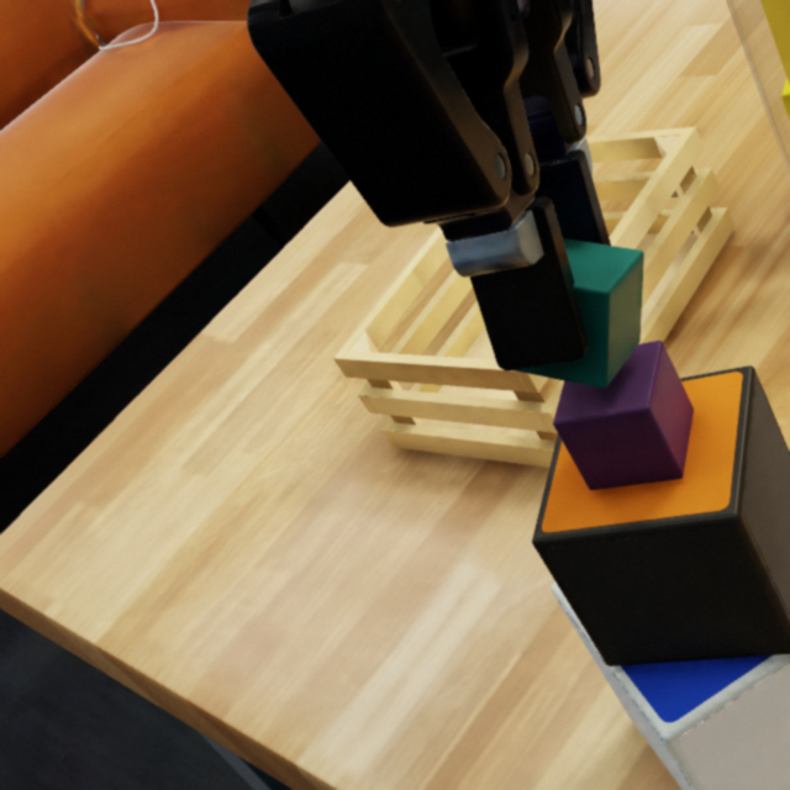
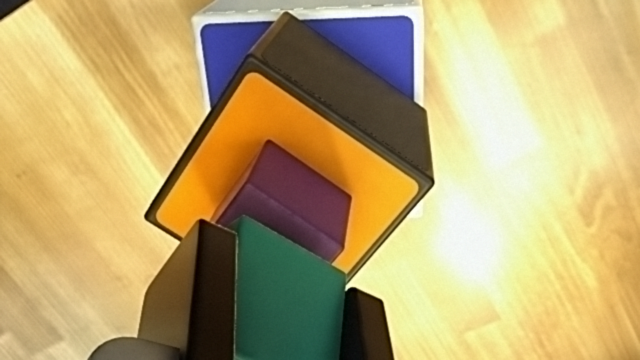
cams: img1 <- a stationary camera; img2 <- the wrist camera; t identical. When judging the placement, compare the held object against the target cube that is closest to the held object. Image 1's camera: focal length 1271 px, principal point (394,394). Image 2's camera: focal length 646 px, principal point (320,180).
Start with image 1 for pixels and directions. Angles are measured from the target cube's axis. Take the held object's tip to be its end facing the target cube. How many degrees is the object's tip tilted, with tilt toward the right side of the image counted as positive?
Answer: -24°
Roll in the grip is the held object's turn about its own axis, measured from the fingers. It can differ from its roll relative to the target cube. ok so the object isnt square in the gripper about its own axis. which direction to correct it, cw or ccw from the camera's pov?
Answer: ccw
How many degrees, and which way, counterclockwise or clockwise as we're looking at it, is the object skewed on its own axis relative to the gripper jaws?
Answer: 7 degrees clockwise
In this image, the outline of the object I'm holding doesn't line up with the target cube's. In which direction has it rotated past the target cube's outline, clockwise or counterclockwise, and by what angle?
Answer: Clockwise, 8°.
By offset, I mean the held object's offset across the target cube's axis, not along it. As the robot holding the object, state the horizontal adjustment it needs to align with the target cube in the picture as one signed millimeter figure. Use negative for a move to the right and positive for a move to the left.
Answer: -4.4 mm
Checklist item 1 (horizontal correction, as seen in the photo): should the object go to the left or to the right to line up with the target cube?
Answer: Right
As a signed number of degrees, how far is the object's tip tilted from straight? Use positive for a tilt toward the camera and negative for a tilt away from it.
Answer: +4°
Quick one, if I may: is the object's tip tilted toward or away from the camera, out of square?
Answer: Toward
